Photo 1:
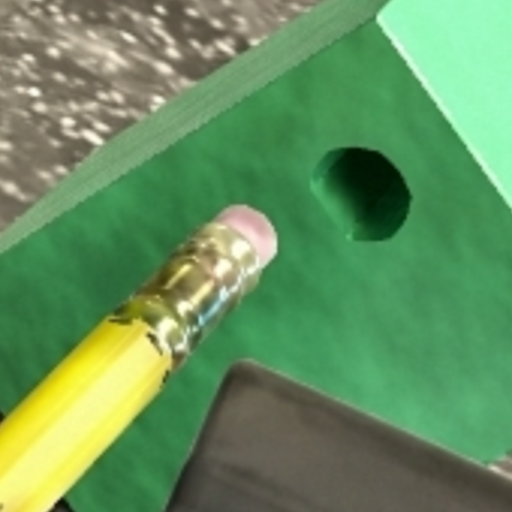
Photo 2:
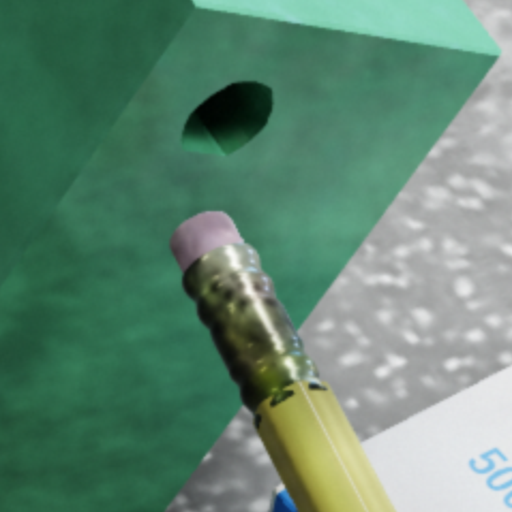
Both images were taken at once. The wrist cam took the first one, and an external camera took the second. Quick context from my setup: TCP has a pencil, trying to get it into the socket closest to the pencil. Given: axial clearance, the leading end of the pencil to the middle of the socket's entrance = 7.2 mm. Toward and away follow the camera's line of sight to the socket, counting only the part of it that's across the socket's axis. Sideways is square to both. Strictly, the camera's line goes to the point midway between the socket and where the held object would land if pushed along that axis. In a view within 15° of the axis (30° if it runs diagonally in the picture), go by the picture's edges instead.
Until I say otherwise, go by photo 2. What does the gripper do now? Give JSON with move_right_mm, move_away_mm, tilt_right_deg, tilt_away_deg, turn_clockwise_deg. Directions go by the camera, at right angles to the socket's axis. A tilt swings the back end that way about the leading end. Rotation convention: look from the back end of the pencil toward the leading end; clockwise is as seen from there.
{"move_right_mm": 7.9, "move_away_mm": -0.9, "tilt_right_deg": 6, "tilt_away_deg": -7, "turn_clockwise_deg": 0}
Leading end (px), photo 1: (250, 231)
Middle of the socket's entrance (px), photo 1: (360, 194)
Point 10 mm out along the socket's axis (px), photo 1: (317, 241)
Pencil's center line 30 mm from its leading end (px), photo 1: (71, 417)
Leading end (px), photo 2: (197, 227)
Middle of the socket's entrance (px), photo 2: (227, 121)
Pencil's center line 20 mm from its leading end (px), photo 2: (289, 404)
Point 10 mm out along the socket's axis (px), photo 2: (279, 194)
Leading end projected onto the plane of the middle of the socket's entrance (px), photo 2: (160, 174)
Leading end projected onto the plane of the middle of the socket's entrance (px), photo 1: (282, 198)
